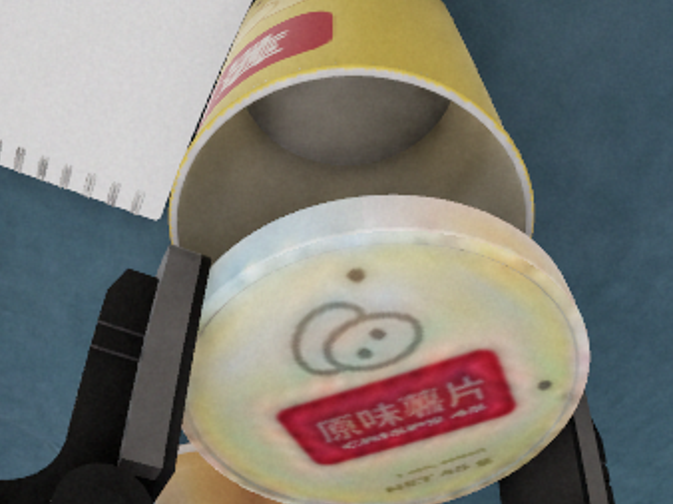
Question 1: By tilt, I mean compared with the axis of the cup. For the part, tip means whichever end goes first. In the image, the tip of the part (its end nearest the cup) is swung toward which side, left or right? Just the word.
left

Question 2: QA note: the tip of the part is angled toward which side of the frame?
Left

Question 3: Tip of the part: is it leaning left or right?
Left.

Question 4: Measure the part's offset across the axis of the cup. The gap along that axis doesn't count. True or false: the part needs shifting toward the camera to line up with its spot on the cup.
True

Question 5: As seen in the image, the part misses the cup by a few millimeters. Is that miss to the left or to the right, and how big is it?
To the right, 4 mm

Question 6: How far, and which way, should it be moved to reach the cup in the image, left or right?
4 mm left

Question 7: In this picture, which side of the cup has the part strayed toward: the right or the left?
It has strayed toward the right.
